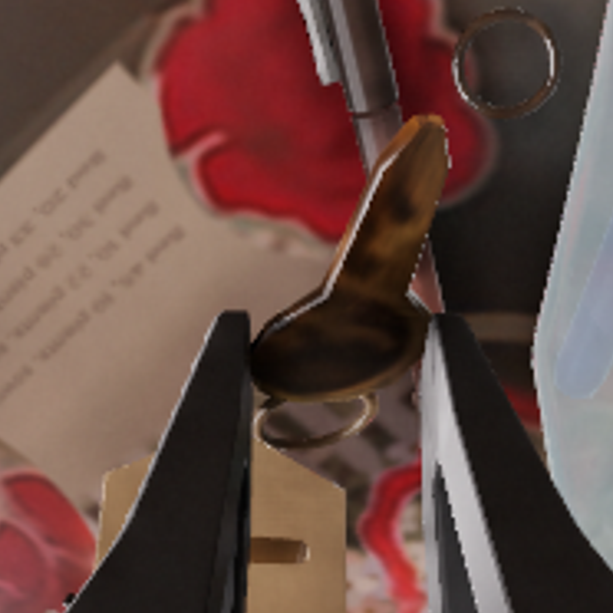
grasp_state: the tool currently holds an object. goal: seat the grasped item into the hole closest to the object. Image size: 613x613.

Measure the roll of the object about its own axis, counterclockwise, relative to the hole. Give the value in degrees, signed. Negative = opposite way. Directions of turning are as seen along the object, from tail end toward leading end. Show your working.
Across its leading end, its midline runs from (266, 450) to (337, 444)
Matched to the hole, that would run from (266, 443) to (338, 451)
So it's rolled about 12° counterclockwise
Answer: 12

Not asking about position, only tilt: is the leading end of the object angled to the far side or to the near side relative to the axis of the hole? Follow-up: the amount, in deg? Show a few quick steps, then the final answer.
Leading end at (302, 447)
50 mm back along its center line: (413, 164)
If it were straight, that would be at (353, 202)
The difference has a component of 51.1 px to the far side
At about 8.94 px/mm, that's 51.1 / 8.94 = 5.7 mm
Its tail end leans asin(5.7 / 50) = 7° that way, so its leading end points to the near side
Answer: 7 degrees to the near side

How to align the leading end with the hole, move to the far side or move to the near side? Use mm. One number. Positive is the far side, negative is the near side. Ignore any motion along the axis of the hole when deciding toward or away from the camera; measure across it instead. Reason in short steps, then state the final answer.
Leading end at (302, 447), hole at (221, 547)
Gap along the axis ≈ 12.3 mm
Pushed straight in, it lands at (294, 483)
Its miss has a component of 73.7 px to the far side
Scale that way ≈ 6.92 px/mm
Offset = 73.7 / 6.92 = 10.7 mm
Answer: -10.7

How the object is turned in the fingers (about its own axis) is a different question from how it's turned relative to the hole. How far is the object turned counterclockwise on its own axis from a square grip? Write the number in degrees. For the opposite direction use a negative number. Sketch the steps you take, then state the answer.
Across its leading end, its midline runs from (266, 450) to (337, 444)
Square in the fingers, that would run from (266, 443) to (338, 451)
So it's rolled about 13° counterclockwise
Answer: 13

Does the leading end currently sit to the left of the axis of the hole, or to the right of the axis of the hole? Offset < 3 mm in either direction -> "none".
right
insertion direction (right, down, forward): [-0.14, 0.68, 0.72]
